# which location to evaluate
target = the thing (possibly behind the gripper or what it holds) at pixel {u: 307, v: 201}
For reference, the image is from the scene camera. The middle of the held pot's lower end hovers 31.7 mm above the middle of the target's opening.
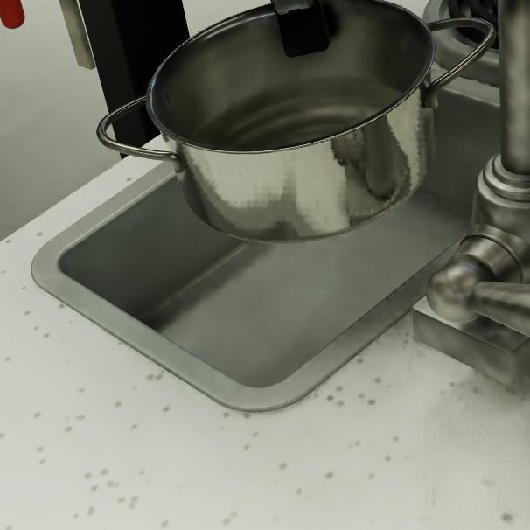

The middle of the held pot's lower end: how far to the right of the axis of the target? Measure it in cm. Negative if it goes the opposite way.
0.20

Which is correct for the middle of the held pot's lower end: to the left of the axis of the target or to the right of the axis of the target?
Right

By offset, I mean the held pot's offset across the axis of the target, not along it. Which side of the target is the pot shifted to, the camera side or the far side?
The camera side, 21.7 mm.

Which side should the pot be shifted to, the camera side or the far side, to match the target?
The far side, 21.7 mm.

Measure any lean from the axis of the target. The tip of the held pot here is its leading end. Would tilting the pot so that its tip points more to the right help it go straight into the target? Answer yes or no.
no

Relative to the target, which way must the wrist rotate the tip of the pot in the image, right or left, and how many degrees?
Left, 2 degrees
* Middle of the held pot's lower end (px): (307, 175)
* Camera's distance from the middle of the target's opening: 66.7 cm
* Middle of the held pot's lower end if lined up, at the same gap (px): (298, 151)
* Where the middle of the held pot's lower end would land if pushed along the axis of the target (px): (315, 226)
